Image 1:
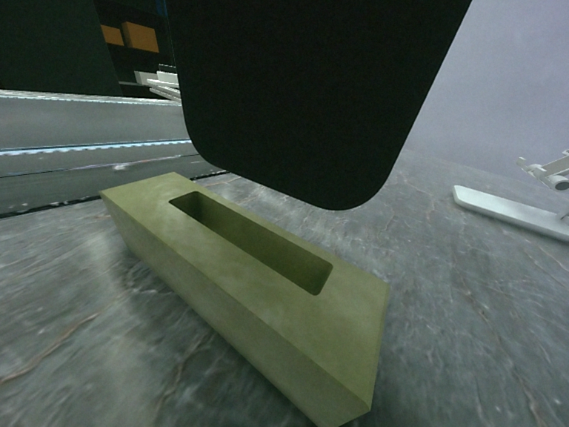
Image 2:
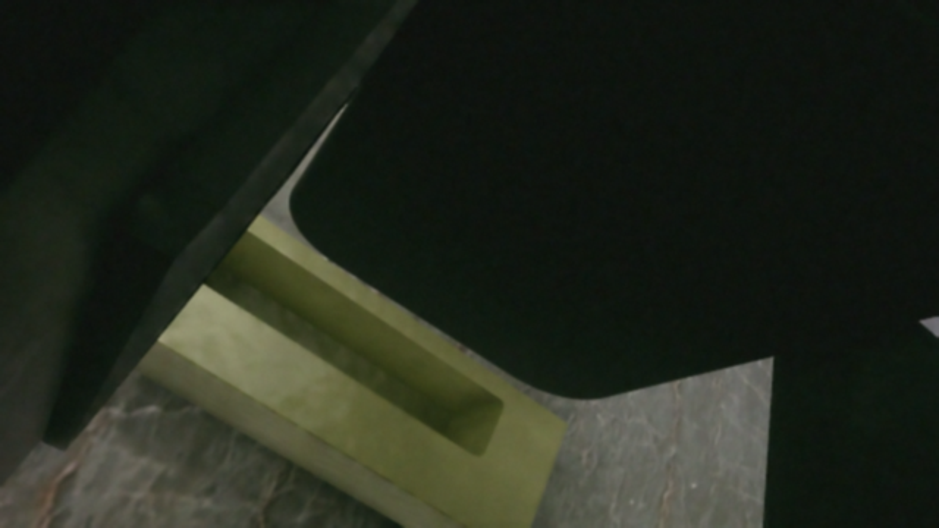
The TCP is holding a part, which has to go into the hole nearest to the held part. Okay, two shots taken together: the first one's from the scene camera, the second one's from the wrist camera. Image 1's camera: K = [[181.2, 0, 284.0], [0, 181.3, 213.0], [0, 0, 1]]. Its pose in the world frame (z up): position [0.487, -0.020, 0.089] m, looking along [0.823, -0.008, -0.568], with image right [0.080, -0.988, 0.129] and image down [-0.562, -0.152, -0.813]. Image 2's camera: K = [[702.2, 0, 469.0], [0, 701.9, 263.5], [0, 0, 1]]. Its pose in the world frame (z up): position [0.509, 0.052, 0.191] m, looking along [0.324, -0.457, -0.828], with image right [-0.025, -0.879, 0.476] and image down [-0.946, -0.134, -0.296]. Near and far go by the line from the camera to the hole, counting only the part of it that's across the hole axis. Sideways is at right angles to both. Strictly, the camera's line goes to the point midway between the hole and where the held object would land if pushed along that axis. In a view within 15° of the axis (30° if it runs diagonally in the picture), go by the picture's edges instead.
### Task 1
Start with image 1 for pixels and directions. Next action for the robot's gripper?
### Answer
Shift the part 0.010 m to the left and 0.004 m toward the viewer. Then guide it straight in.
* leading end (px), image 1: (267, 180)
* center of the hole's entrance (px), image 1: (240, 229)
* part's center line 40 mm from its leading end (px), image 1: (278, 39)
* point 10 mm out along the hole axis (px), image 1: (239, 210)
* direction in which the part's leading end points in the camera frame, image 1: [-0.12, 0.82, 0.55]
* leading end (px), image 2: (436, 301)
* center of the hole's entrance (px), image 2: (360, 344)
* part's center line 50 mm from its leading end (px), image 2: (572, 216)
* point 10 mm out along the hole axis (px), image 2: (376, 335)
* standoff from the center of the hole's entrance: 0.021 m
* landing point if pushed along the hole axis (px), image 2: (397, 324)
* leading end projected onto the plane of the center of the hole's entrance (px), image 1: (263, 224)
